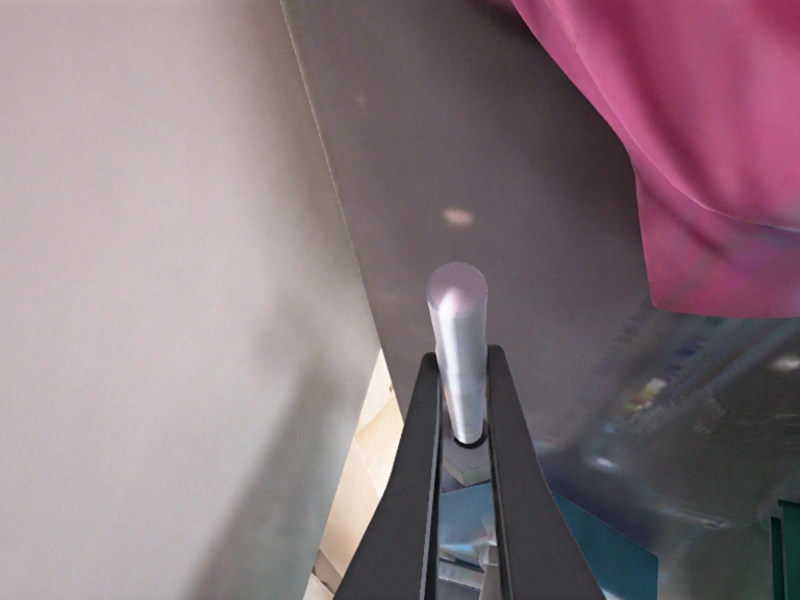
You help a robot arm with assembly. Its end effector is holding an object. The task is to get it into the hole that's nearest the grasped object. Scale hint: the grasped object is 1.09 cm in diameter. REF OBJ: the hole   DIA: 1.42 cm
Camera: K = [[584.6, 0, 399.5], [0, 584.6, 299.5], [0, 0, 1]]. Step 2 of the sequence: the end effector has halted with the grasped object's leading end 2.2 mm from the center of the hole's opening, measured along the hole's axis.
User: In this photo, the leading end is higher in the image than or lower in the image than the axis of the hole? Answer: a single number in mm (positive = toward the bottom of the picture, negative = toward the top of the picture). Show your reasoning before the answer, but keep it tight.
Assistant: Leading end at (467, 428), hole at (469, 430)
Gap along the axis ≈ 2.2 mm
Pushed straight in, it lands at (467, 430)
Its miss has a component of 0.3 px toward the bottom of the picture
Scale that way ≈ 2.62 px/mm
Offset = 0.3 / 2.62 = 0.1 mm
Answer: 0.1
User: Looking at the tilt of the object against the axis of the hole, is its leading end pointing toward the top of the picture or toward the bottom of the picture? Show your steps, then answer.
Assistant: Leading end at (467, 428)
50 mm back along its center line: (465, 401)
If it were straight, that would be at (460, 386)
The difference has a component of 14.9 px toward the bottom of the picture
At about 3.24 px/mm, that's 14.9 / 3.24 = 4.6 mm
Its rear end leans asin(4.6 / 50) = 5° that way, so its leading end points toward the top of the picture
Answer: Up
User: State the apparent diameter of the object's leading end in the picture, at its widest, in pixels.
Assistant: 30
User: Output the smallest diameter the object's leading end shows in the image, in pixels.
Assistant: 29
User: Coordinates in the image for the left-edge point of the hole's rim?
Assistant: (450, 430)
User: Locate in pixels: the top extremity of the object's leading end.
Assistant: (466, 414)
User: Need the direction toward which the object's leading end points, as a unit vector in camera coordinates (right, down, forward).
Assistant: [0.12, 0.36, 0.92]
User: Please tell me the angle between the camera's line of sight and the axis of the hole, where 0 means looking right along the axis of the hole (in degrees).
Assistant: 14
